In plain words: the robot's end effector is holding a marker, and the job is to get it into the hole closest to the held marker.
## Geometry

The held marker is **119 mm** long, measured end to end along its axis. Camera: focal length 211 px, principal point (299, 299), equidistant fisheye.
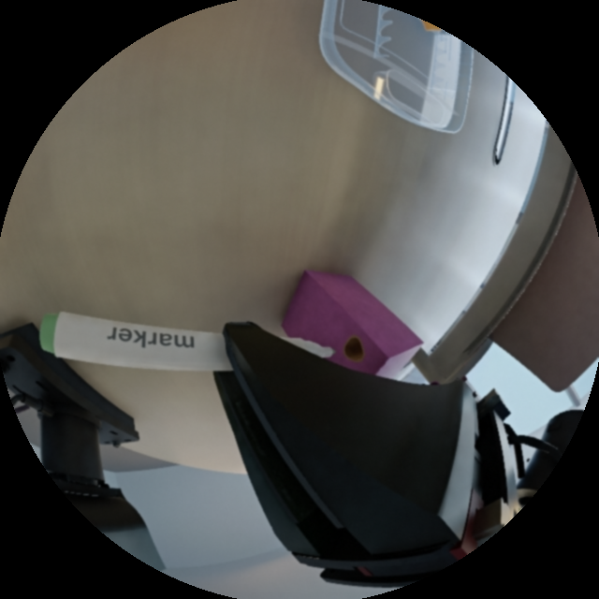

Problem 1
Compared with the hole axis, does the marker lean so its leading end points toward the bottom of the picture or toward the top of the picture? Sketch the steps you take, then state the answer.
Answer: Leading end at (334, 351)
50 mm back along its center line: (247, 353)
If it were straight, that would be at (241, 368)
The difference has a component of 13.0 px toward the top of the picture
At about 2.69 px/mm, that's 13.0 / 2.69 = 4.8 mm
Its back end leans asin(4.8 / 50) = 6° that way, so its leading end points toward the bottom of the picture
Answer: down
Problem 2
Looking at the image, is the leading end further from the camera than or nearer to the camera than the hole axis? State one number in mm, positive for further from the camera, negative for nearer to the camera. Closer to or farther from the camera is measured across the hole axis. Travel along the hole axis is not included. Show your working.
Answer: Leading end at (334, 351), hole at (353, 349)
Gap along the axis ≈ 14.3 mm
Pushed straight in, it lands at (352, 347)
Its miss has a component of 1.0 px further from the camera
Scale that way ≈ 1.36 px/mm
Offset = 1.0 / 1.36 = 0.7 mm
Answer: 0.7
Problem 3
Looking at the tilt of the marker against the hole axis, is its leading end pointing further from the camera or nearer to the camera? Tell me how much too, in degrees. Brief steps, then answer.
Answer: If it were straight, the marker would be seen about 45° from end-on
It's seen about 38° from end-on
Its back end leans 45 - 38 = 7° nearer to the camera, so its leading end points further from the camera
Answer: further, 7°
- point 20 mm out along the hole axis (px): (328, 355)
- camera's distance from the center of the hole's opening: 12.0 cm
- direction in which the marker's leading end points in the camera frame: [0.73, 0.15, 0.66]
